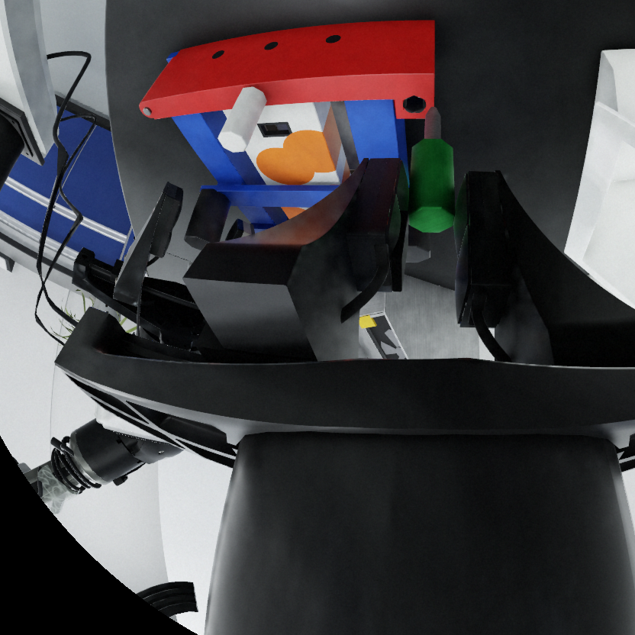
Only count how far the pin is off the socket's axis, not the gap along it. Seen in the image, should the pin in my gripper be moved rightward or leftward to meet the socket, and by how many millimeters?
Leftward, 7.6 mm
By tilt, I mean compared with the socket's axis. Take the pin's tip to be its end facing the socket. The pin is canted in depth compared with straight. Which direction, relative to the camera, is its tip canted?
Away from the camera
